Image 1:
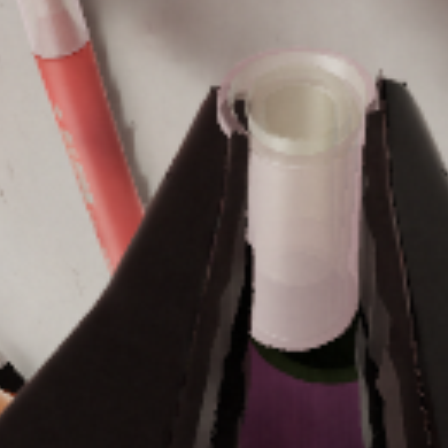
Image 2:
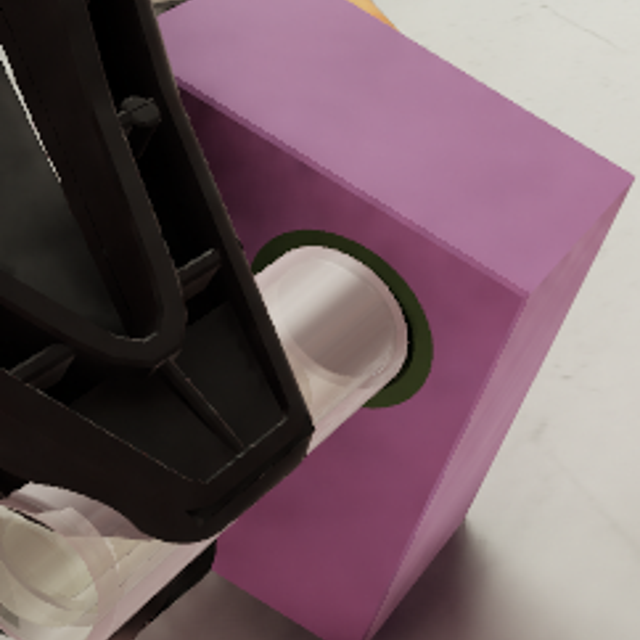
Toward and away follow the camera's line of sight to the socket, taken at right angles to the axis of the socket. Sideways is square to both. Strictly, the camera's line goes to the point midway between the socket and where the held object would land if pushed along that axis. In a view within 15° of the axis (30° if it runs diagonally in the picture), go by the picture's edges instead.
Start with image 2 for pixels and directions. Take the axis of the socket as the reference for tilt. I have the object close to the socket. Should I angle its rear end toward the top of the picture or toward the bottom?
Bottom
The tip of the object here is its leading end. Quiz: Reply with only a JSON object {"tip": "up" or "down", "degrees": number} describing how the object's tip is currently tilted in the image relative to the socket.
{"tip": "down", "degrees": 2}
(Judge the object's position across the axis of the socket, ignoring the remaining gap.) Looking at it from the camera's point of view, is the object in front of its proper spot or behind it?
front
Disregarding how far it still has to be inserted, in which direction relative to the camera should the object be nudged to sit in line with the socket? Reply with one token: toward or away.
away
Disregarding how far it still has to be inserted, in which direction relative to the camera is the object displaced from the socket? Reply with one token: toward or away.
toward
